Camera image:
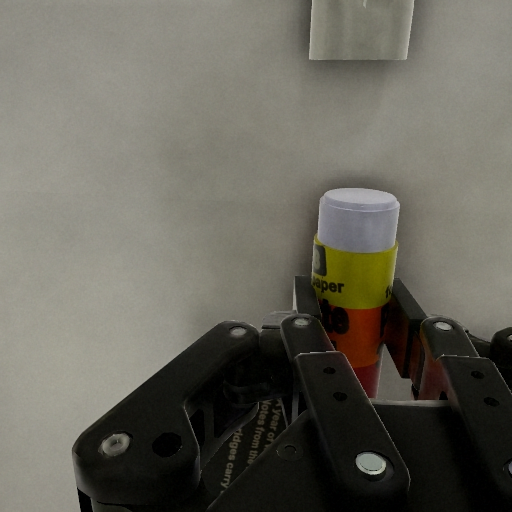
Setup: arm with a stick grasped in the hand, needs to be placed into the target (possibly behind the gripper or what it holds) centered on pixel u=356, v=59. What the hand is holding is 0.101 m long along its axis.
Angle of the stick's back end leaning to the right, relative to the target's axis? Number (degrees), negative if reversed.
0
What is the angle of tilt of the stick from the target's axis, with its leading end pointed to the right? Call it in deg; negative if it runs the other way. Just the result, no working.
0
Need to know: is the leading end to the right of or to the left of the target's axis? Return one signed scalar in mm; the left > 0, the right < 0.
-5.1
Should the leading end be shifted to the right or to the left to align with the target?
Left
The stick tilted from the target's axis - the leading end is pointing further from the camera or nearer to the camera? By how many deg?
Further, 4 degrees
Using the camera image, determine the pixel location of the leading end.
(359, 195)
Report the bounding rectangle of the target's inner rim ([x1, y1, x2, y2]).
[312, 58, 403, 59]
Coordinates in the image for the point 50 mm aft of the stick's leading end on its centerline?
(347, 322)
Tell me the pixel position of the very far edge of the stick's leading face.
(360, 187)
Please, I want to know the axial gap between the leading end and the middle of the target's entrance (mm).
42.2 mm
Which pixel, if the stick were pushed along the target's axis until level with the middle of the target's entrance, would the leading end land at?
(374, 59)
